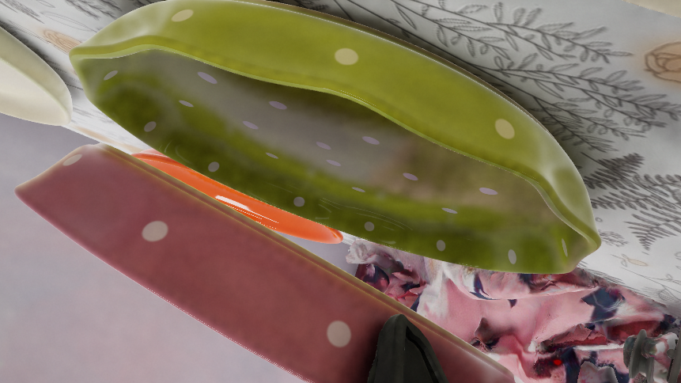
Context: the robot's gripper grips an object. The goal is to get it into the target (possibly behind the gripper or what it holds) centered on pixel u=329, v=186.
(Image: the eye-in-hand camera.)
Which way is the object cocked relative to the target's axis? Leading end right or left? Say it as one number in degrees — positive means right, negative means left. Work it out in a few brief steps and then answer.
Leading end at (308, 260)
20 mm back along its center line: (282, 306)
If it were straight, that would be at (290, 309)
The difference has a component of 8.6 px left
At about 2.63 px/mm, that's 8.6 / 2.63 = 3.3 mm
Its back end leans asin(3.3 / 20) = 9° that way, so its leading end points right
Final answer: 9

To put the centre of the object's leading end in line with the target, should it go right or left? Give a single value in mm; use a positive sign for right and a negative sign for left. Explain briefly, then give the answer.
Leading end at (308, 260), target at (329, 186)
Gap along the axis ≈ 30.0 mm
Pushed straight in, it lands at (334, 189)
Its miss has a component of 4.8 px right
Scale that way ≈ 2.55 px/mm
Offset = 4.8 / 2.55 = 1.9 mm
Final answer: -1.9

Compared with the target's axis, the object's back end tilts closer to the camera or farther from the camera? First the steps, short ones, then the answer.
If it were straight, the object would be seen about 85° from end-on
It's seen about 88° from end-on
Its back end leans 88 - 85 = 3° farther from the camera, so its leading end points closer to the camera
Final answer: Farther
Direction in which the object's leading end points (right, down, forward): [0.48, -0.87, 0.11]
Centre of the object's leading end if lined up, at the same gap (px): (303, 258)
